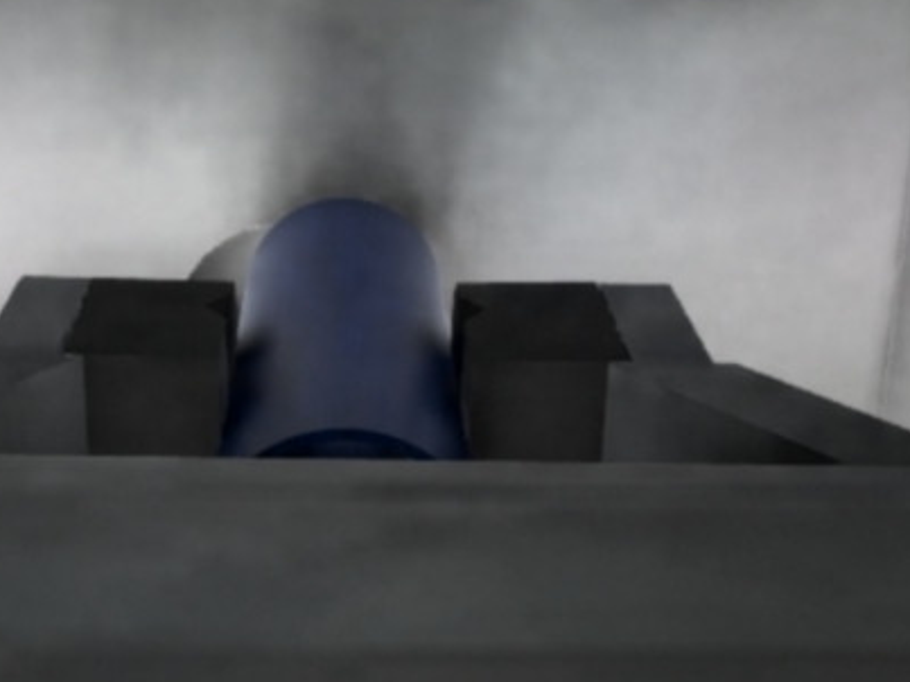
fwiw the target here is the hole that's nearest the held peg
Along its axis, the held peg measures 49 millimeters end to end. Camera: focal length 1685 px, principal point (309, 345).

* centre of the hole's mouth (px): (277, 323)
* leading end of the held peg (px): (343, 290)
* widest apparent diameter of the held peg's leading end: 194 px
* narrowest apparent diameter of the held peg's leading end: 183 px
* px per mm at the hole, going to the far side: 11.0
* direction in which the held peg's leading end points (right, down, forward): [0.02, -0.34, 0.94]
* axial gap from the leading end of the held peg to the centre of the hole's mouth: 4 mm
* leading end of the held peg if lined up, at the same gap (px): (281, 337)
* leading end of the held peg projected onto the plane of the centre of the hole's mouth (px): (337, 276)

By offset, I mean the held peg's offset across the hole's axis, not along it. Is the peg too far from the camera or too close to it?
Too close to the camera, by 2 mm.

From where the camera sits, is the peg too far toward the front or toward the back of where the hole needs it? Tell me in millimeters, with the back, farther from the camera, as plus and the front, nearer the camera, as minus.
-2 mm

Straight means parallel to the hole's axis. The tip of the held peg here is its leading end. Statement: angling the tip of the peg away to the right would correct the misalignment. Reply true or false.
false

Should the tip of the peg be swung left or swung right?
It should be swung left.
